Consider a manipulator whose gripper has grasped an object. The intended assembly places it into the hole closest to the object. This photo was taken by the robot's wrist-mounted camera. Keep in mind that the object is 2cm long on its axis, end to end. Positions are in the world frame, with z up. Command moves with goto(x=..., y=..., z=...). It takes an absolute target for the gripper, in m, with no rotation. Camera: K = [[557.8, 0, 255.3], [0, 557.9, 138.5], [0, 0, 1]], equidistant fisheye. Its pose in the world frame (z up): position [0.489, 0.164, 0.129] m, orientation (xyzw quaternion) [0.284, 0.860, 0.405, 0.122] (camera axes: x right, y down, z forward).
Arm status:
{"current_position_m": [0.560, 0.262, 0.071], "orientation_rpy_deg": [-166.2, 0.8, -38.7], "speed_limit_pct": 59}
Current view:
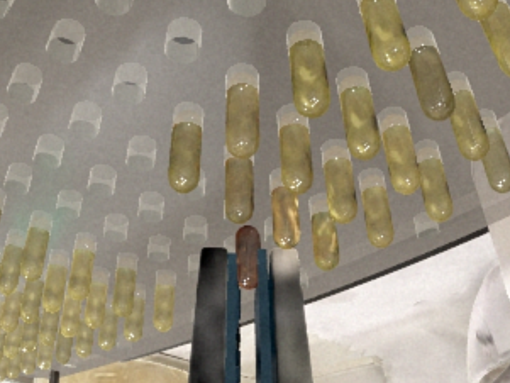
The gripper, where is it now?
[0.560, 0.262, 0.071]
